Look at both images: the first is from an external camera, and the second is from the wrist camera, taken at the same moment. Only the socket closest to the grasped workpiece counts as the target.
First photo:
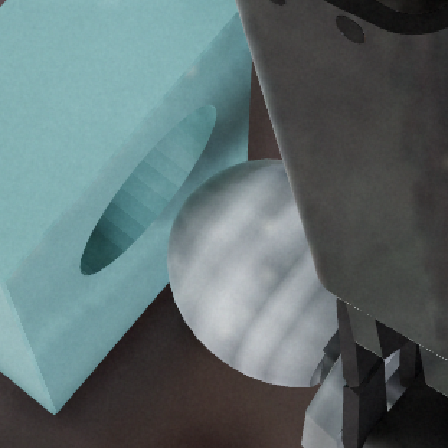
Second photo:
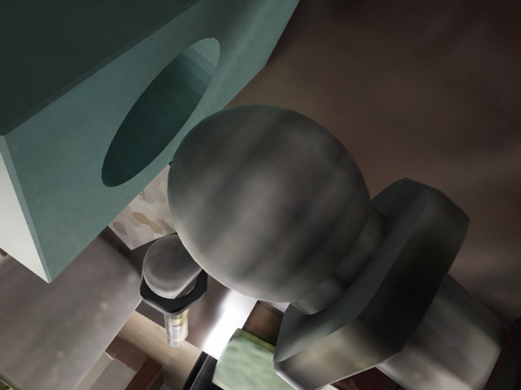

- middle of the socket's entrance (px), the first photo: (149, 191)
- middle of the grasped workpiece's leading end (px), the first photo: (190, 199)
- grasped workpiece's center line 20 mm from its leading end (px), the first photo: (250, 246)
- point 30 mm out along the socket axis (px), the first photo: (239, 261)
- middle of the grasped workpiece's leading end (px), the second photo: (188, 136)
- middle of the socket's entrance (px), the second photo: (165, 116)
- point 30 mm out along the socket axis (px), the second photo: (242, 175)
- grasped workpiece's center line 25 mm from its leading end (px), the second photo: (253, 190)
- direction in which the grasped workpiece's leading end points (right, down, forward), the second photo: [-0.77, -0.64, -0.03]
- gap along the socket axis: 10.5 mm
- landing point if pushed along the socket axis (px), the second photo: (160, 114)
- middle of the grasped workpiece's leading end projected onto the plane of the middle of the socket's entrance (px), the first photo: (158, 175)

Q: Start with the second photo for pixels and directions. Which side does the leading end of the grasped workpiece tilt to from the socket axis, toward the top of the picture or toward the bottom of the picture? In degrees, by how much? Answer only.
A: 2.0° up

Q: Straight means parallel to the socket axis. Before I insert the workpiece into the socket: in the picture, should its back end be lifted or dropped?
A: Lifted

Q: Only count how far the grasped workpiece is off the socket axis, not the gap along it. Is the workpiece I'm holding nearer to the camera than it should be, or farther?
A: It's nearer than it should be.

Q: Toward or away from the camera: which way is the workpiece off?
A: Toward the camera

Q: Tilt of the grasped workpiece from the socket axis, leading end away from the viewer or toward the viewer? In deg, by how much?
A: 0.6° away
